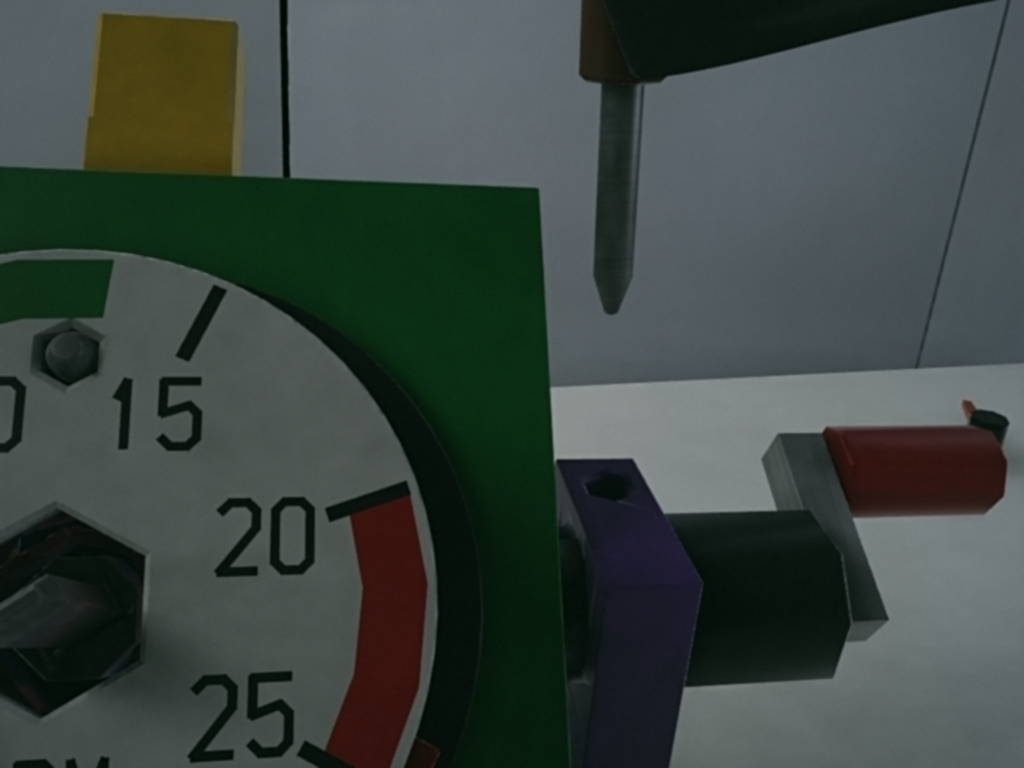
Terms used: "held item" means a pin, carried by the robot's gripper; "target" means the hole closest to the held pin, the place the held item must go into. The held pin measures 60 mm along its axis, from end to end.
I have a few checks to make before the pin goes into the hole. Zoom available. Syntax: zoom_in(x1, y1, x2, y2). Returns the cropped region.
zoom_in(330, 110, 820, 600)
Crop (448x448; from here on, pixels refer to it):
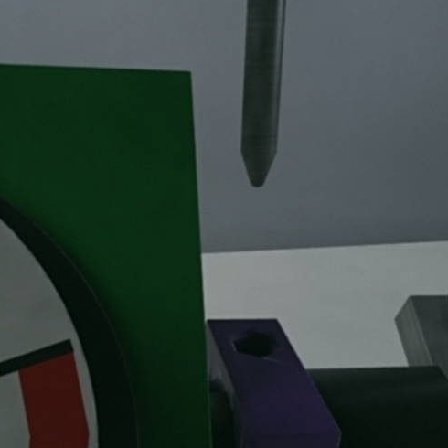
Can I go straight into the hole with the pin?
No. Tilt the pin's top 4° to the right, pivoting on its leading end. Shift the pin 2.8 mm to the right. Then slide it straight in.
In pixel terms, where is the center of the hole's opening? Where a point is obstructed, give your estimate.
[254, 343]
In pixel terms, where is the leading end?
[256, 186]
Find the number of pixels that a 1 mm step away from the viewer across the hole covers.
2.7
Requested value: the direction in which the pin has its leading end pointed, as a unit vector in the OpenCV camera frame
[-0.01, 0.92, 0.39]
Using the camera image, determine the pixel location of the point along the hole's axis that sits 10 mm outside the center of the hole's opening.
[260, 293]
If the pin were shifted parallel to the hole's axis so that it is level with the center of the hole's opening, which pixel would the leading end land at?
[238, 340]
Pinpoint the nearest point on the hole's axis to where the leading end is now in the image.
[273, 188]
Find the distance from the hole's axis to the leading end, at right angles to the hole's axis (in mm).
2.9 mm
